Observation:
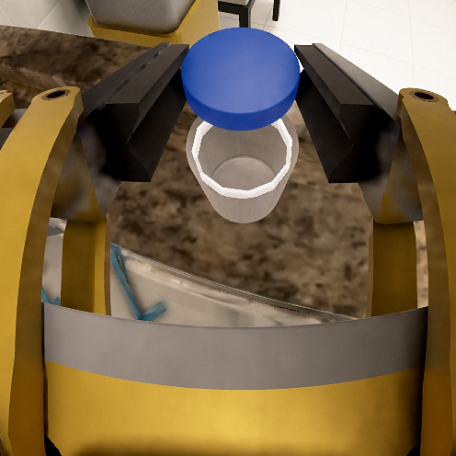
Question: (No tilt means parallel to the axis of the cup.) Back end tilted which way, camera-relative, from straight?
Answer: Away from the camera.

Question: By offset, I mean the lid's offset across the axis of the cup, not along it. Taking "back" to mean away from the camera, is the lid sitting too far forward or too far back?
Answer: too far back
